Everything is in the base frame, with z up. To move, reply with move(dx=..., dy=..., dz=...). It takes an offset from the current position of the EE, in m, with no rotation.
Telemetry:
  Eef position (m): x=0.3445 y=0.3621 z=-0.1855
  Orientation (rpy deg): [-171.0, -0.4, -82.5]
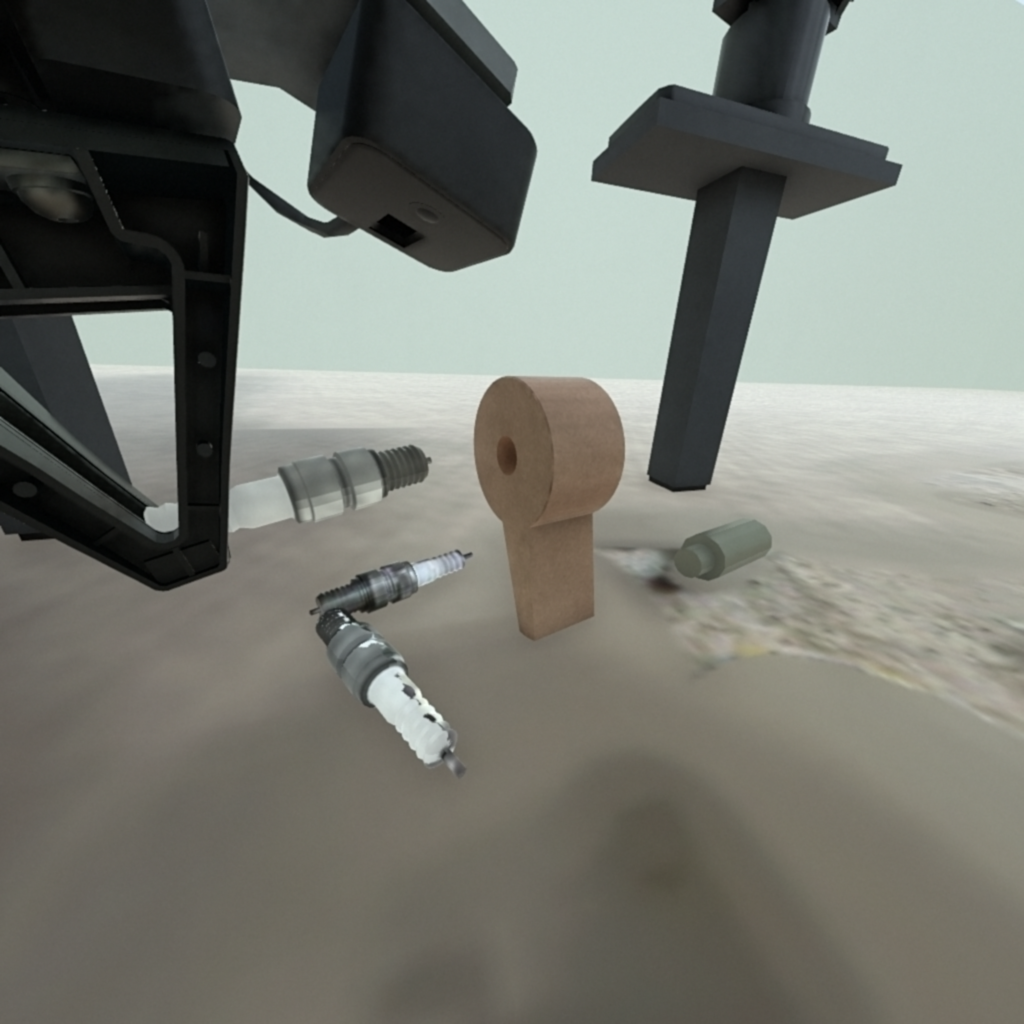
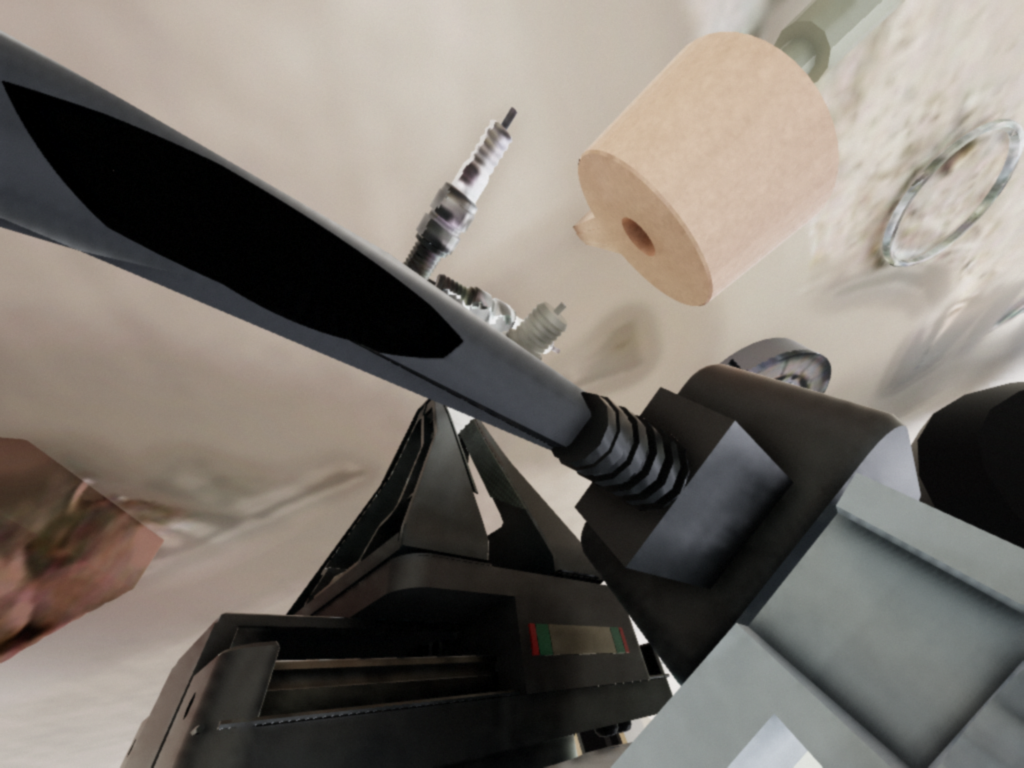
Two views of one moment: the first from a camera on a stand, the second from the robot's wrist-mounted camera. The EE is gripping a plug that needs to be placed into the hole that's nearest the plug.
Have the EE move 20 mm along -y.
move(dx=0.0000, dy=-0.0200, dz=0.0000)
